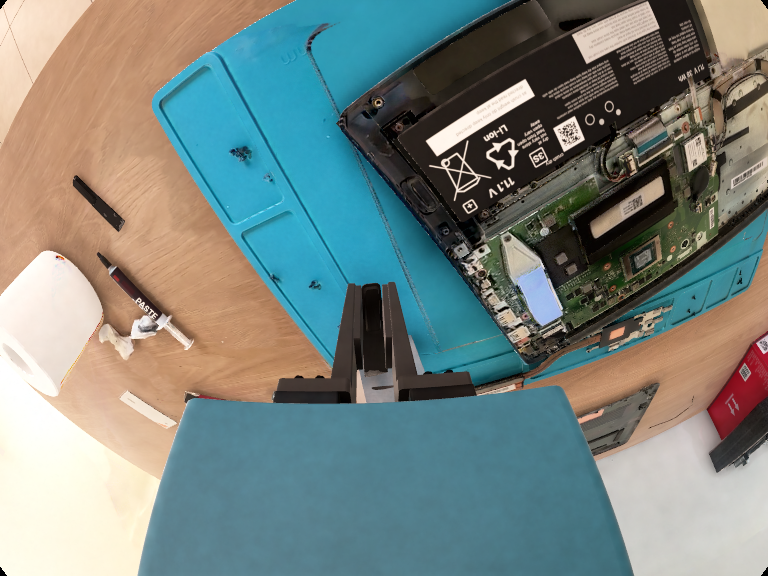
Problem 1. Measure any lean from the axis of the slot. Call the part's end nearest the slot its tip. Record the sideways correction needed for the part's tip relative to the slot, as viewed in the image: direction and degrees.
Left, 13°
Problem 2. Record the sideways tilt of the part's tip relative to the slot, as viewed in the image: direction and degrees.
Right, 13°
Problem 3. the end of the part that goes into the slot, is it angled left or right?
right
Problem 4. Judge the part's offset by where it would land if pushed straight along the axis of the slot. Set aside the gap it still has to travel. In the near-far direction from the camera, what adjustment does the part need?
Move it farther from the camera.
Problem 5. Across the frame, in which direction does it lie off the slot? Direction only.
left
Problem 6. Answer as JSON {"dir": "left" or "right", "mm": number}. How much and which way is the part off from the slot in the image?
{"dir": "left", "mm": 6.4}
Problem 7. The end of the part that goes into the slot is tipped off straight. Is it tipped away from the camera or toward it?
toward
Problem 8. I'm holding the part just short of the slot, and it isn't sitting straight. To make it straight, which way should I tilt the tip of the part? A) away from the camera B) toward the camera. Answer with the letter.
A
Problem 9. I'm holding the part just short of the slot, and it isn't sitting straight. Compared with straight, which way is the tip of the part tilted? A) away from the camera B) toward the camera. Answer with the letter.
B
